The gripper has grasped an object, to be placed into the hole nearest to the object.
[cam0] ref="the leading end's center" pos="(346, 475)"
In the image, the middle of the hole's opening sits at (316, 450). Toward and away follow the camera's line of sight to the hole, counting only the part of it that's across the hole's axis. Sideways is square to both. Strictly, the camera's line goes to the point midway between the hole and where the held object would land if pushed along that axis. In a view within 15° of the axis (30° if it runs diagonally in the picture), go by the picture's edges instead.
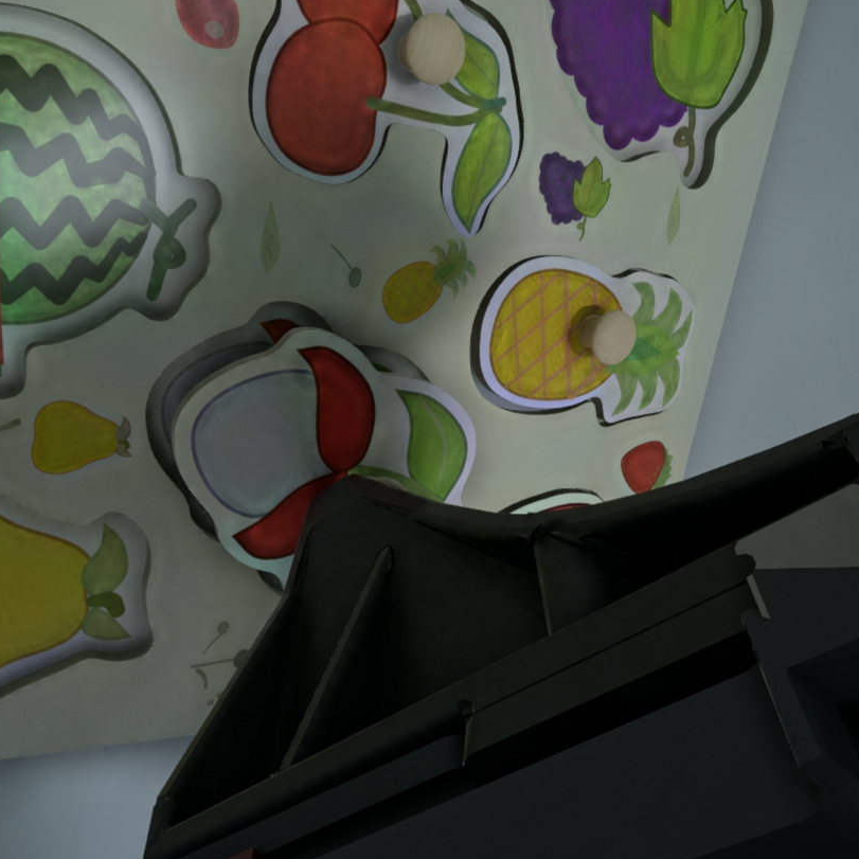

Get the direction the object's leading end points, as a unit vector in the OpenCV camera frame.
[-0.35, -0.23, 0.91]
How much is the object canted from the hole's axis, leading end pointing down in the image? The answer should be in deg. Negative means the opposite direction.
-4
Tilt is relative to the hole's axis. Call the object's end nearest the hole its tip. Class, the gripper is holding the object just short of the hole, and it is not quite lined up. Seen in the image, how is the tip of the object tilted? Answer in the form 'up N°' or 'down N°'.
up 4°
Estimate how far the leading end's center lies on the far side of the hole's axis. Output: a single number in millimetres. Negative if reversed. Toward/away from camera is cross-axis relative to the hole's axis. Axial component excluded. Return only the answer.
5
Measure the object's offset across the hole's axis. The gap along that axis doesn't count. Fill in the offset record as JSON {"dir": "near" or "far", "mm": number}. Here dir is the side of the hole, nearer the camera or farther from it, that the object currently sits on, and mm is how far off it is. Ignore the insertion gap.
{"dir": "far", "mm": 5}
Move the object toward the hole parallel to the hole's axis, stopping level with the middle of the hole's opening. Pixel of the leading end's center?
(332, 465)
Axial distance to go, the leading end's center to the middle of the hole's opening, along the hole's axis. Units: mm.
6 mm
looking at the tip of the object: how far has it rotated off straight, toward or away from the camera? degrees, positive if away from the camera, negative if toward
+6°
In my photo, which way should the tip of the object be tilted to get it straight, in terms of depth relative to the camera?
Toward the camera
